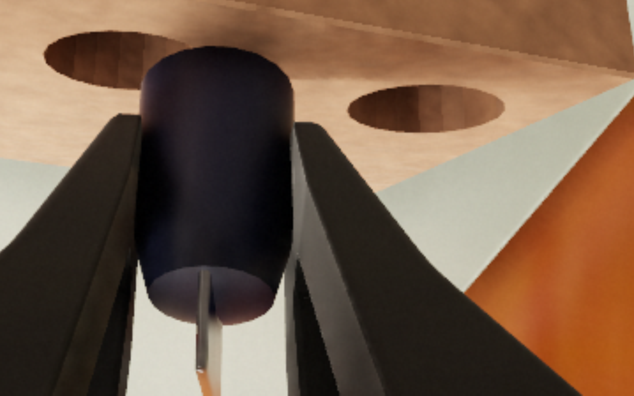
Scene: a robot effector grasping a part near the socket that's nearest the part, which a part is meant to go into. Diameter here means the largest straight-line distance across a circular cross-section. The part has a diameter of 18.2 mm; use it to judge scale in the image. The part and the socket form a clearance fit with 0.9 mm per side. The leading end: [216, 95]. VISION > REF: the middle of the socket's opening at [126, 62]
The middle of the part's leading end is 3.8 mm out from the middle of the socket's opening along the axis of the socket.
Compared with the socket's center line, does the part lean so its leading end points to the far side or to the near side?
far side
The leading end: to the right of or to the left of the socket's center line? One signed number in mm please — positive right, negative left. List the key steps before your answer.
Leading end at [216, 95], socket at [126, 62]
Gap along the axis ≈ 3.8 mm
Pushed straight in, it lands at [217, 65]
Its miss has a component of 91.6 px right
Scale that way ≈ 8.22 px/mm
Offset = 91.6 / 8.22 = 11.1 mm
So: 11.1
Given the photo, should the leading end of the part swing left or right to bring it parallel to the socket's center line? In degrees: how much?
left, 1 deg
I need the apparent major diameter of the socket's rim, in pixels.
166 px
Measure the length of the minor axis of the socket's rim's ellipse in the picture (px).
58 px
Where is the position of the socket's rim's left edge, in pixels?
[43, 57]
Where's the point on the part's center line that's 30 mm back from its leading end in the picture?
[209, 336]
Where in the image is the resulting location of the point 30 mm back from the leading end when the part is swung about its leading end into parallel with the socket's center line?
[208, 362]
